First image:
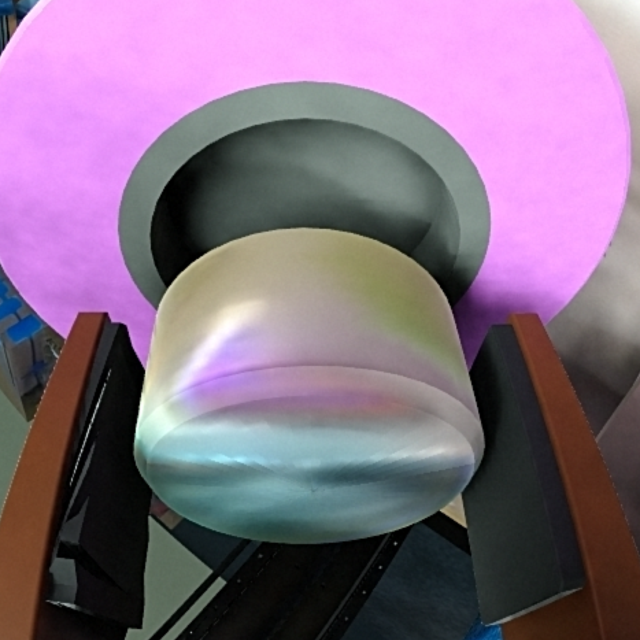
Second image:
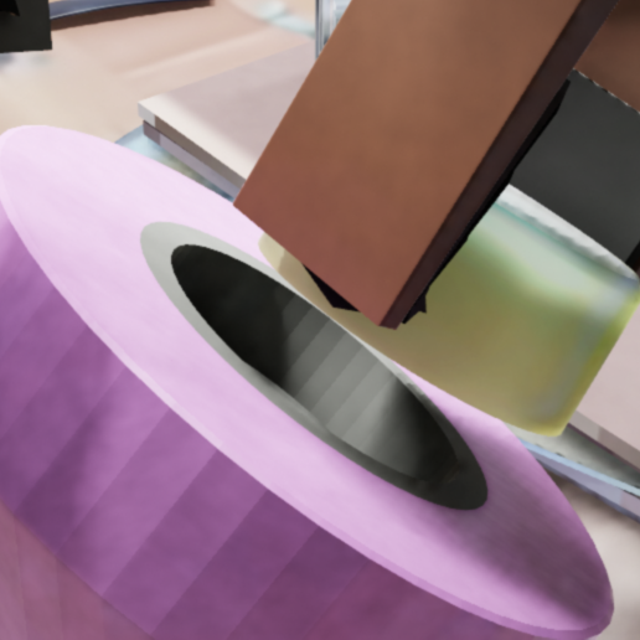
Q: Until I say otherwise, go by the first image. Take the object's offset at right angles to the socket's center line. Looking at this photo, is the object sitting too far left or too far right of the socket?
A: It's sitting too far left.

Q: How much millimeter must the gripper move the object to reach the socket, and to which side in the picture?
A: 0.8 mm to the right

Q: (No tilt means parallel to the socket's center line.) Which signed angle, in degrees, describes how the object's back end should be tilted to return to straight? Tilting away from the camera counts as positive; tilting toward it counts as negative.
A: +7°

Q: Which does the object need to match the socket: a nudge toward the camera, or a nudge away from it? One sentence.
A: It needs a nudge toward the camera.

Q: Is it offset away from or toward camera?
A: Away
